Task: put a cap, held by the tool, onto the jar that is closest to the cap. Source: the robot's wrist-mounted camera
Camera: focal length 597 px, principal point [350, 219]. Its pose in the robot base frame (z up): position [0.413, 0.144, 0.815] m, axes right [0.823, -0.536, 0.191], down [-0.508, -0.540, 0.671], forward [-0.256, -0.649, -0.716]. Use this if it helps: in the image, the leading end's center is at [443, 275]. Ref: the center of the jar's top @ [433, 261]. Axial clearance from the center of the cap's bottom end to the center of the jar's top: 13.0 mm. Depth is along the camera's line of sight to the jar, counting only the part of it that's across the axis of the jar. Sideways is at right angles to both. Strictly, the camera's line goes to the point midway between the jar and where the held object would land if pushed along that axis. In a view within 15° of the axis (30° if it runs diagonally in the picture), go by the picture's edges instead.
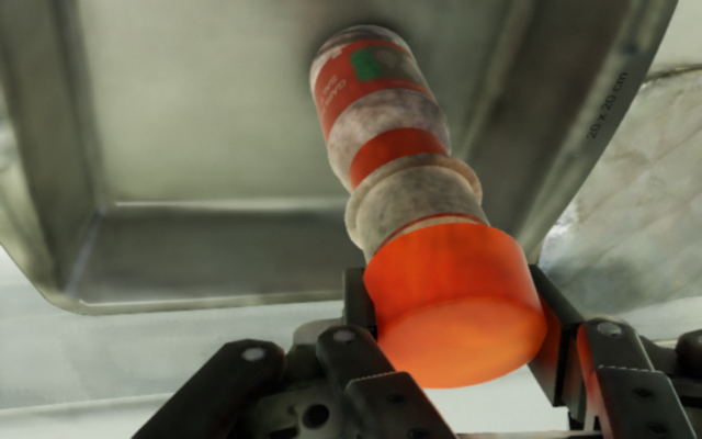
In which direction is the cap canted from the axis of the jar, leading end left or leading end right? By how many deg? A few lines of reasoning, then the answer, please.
Leading end at [443, 275]
20 mm back along its center line: [456, 340]
If it were straight, that would be at [467, 335]
The difference has a component of 12.3 px left
At about 4.09 px/mm, that's 12.3 / 4.09 = 3.0 mm
Its back end leans asin(3.0 / 20) = 9° that way, so its leading end points right
Answer: Right, 9°
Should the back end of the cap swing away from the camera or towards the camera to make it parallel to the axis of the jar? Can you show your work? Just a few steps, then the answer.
If it were straight, the cap would be seen about 52° from end-on
It's seen about 55° from end-on
Its back end leans 55 - 52 = 3° away from the camera, so its leading end points towards the camera
Answer: Towards
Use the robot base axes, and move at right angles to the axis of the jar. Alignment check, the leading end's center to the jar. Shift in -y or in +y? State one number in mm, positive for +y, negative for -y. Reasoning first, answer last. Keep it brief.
Move right ≈ -1.0 mm, along [0.97, -0.22, 0.00]
Move away from the camera ≈ 8.9 mm, along [-0.22, -0.97, 0.00]
y: -1.0 × -0.22 + 8.9 × -0.97 = -8.4 mm
Answer: -8.4
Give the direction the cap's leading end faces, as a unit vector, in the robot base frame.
[0.15, 0.00, -0.99]
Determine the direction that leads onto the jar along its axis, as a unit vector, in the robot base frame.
[0.00, 0.00, -1.00]
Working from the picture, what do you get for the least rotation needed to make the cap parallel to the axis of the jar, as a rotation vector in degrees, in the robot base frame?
[0, 9, 0]
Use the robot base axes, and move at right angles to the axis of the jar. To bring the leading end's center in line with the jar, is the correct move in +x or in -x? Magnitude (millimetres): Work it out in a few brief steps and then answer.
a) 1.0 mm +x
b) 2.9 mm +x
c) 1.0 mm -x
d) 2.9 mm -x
Move right ≈ -1.0 mm, along [0.97, -0.22, 0.00]
Move away from the camera ≈ 8.9 mm, along [-0.22, -0.97, 0.00]
x: -1.0 × 0.97 + 8.9 × -0.22 = -2.9 mm
Answer: d
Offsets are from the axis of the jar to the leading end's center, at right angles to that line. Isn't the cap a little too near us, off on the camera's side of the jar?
Yes
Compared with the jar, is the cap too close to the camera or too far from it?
Too close
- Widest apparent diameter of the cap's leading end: 164 px
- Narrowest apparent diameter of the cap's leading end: 95 px
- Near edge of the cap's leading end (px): [423, 226]
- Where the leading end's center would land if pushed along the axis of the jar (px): [429, 241]
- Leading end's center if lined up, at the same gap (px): [447, 295]
